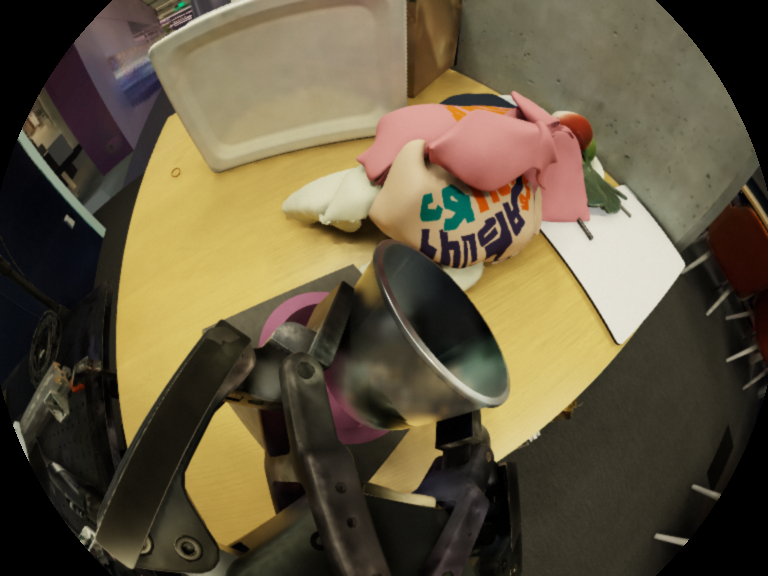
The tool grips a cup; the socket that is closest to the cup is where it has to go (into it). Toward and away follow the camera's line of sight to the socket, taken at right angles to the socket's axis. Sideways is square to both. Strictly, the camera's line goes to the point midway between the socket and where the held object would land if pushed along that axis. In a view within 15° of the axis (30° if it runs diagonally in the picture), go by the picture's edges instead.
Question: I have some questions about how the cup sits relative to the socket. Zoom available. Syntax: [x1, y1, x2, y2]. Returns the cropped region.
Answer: [180, 210, 510, 540]
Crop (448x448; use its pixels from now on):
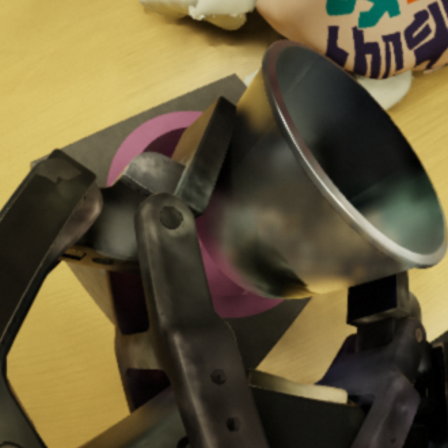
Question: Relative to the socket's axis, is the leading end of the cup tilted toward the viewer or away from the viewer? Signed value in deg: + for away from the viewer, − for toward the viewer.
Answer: -13
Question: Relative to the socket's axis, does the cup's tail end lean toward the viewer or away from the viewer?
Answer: away
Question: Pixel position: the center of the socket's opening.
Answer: (220, 204)
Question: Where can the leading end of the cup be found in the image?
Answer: (256, 225)
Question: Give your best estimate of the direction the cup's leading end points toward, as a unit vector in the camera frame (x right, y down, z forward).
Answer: [-0.66, 0.62, 0.42]
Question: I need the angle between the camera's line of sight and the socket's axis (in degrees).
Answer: 35°
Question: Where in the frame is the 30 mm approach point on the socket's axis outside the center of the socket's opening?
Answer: (259, 166)
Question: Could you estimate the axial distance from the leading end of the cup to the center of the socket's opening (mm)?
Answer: 10.4 mm
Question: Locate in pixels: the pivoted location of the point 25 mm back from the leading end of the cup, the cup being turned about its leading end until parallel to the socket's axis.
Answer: (296, 196)
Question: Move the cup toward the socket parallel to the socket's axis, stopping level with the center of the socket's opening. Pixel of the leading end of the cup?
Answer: (243, 235)
